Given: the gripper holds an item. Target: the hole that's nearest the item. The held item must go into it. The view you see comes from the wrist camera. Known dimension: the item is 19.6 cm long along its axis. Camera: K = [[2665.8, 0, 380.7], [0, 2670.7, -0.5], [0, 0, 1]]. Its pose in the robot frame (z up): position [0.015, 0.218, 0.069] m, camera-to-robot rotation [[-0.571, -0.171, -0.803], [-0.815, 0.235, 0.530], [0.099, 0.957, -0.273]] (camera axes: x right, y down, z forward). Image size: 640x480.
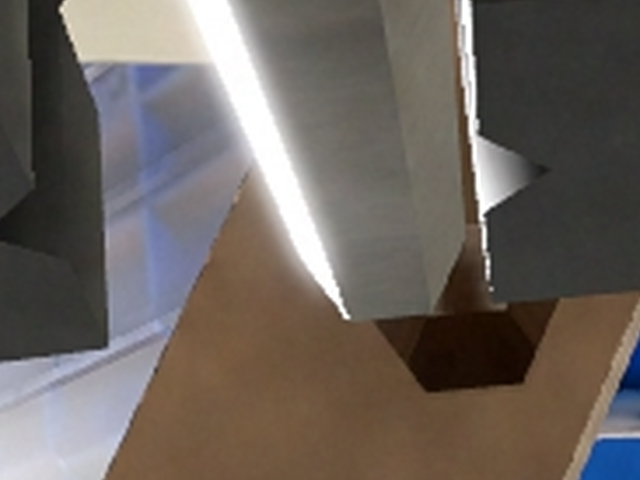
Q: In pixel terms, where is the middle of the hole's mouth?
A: (464, 306)
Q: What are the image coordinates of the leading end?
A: (383, 246)
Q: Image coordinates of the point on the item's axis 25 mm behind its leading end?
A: (363, 166)
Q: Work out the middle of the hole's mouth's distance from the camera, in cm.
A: 17.8 cm
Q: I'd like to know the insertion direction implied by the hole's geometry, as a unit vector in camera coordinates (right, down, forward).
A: [0.05, 0.27, 0.96]
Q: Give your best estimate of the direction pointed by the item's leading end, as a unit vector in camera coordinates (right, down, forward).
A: [0.04, 0.26, 0.97]
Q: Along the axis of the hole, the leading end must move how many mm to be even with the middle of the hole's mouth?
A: Hard to tell when looking along the axis: about 5 to 24 mm. A look from the side would settle it.
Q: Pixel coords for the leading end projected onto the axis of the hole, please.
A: (459, 271)
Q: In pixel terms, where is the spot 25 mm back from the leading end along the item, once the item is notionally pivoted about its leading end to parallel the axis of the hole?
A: (358, 160)
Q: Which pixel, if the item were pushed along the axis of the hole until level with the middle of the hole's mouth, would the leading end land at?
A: (394, 283)
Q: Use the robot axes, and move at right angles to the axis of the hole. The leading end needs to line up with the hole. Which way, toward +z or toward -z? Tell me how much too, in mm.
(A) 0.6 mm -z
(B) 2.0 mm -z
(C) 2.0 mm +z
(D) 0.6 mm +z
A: C
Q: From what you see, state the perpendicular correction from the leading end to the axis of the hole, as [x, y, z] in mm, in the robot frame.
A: [-2.4, -3.8, 2.0]
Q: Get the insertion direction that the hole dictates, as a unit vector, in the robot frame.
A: [-0.85, 0.53, 0.00]
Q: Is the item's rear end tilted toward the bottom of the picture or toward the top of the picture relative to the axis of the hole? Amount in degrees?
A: 0.8 deg down
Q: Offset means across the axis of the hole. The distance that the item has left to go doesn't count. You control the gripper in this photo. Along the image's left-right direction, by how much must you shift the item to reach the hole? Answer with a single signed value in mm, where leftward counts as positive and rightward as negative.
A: -4.6 mm
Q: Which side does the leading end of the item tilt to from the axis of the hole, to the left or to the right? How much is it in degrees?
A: 0.6 deg left
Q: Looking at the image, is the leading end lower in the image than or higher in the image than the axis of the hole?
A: Higher
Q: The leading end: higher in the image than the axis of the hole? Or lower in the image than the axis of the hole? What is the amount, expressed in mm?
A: 1.6 mm higher
